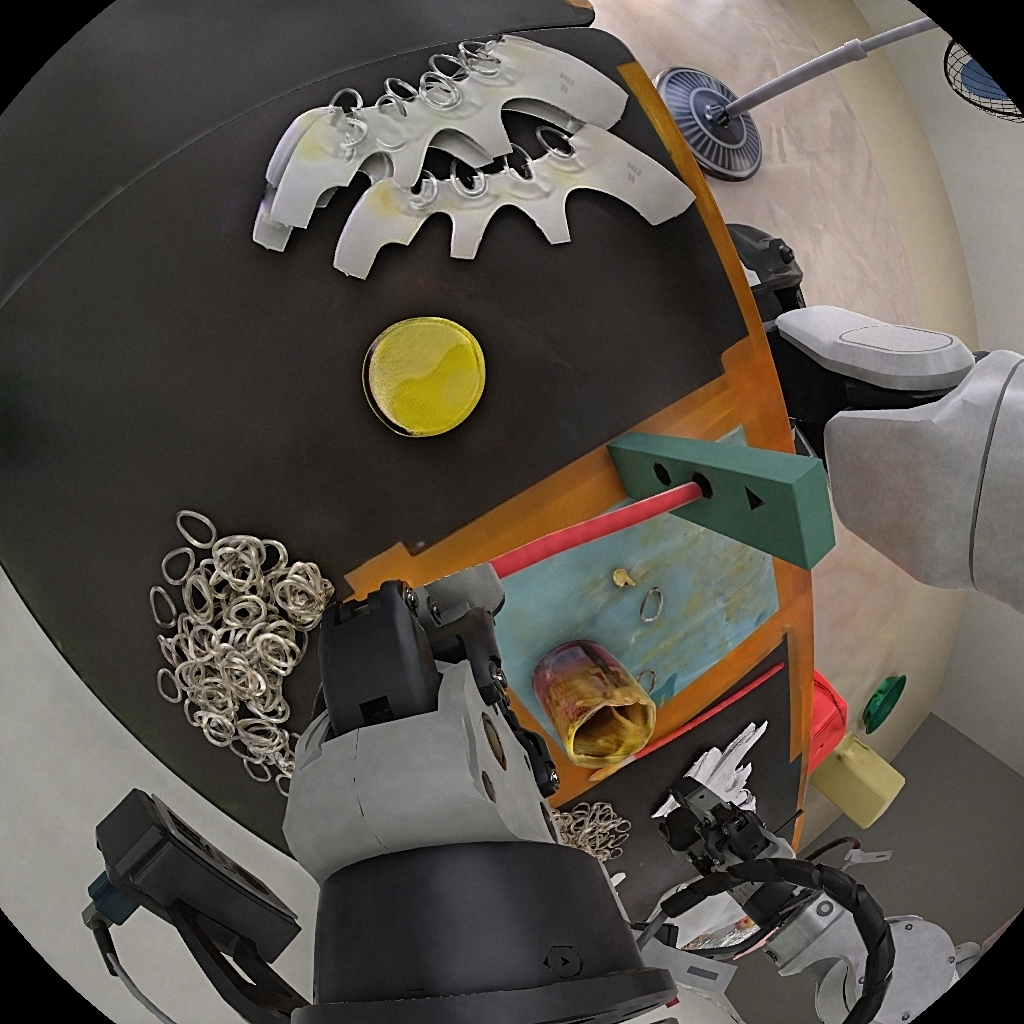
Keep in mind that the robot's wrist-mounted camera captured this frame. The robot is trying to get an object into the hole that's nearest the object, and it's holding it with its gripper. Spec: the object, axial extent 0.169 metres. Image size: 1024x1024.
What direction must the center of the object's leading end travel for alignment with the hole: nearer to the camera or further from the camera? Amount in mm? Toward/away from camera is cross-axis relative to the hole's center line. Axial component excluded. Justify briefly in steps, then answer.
Leading end at (696, 489), hole at (702, 485)
Gap along the axis ≈ 1.1 mm
Pushed straight in, it lands at (698, 488)
Its miss has a component of 5.1 px further from the camera
Scale that way ≈ 0.99 px/mm
Offset = 5.1 / 0.99 = 5.2 mm
So: 5.2 mm nearer
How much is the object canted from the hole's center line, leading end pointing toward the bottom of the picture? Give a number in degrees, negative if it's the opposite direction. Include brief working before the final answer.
Leading end at (696, 489)
50 mm back along its center line: (609, 531)
If it were straight, that would be at (613, 544)
The difference has a component of 13.3 px toward the top of the picture
At about 2.26 px/mm, that's 13.3 / 2.26 = 5.9 mm
Its tail end leans asin(5.9 / 50) = 7° that way, so its leading end points toward the bottom of the picture
So: +7
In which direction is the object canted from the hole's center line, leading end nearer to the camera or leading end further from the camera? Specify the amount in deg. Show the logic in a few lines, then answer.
Leading end at (696, 489)
50 mm back along its center line: (609, 531)
If it were straight, that would be at (613, 544)
The difference has a component of 2.7 px nearer to the camera
At about 0.61 px/mm, that's 2.7 / 0.61 = 4.4 mm
Its tail end leans asin(4.4 / 50) = 5° that way, so its leading end points further from the camera
So: 5° further
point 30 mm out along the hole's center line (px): (653, 518)
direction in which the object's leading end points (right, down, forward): [0.91, -0.38, 0.17]
